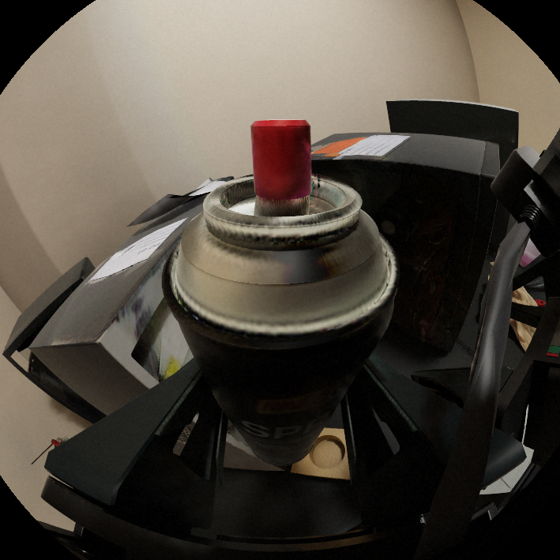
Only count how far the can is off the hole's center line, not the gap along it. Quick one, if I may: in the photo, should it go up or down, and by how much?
Up, 12.2 mm
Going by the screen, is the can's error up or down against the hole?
The error is down on the screen.
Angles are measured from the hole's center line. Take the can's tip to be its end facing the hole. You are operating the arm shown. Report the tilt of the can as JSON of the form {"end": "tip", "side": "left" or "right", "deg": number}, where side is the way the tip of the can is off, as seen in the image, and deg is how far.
{"end": "tip", "side": "left", "deg": 17}
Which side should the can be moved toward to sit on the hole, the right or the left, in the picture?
right
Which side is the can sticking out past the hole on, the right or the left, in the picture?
left
